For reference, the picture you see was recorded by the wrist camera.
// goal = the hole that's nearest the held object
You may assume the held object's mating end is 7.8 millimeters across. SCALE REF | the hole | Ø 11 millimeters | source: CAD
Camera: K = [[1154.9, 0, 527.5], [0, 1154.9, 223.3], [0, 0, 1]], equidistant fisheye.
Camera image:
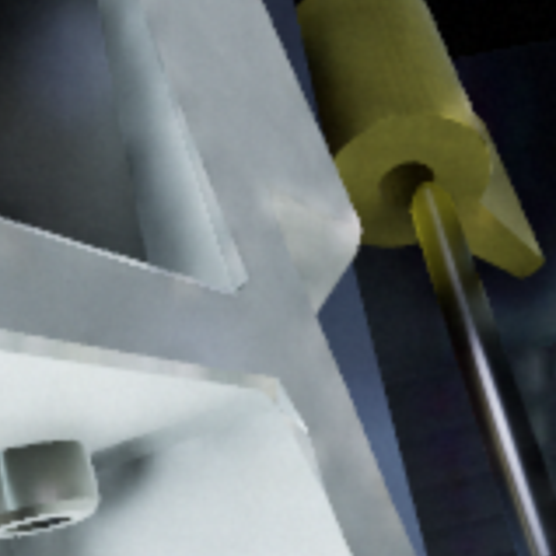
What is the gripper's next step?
Swing the held object's rear end 7 degrees away from the camera, pivoting on its leading end. Shift the held object 3 mm left. Then guide it straight in.
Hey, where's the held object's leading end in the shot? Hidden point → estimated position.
x=426, y=190
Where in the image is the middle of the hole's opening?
x=406, y=184
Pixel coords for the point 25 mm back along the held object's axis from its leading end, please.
x=454, y=276
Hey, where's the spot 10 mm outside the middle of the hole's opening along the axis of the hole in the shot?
x=419, y=220
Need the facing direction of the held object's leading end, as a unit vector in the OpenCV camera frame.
[-0.26, -0.62, 0.74]
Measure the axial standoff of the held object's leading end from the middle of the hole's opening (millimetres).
3
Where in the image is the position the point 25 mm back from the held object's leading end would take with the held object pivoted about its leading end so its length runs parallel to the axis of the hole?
x=461, y=285
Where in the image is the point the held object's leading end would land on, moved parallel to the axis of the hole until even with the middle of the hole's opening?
x=423, y=179
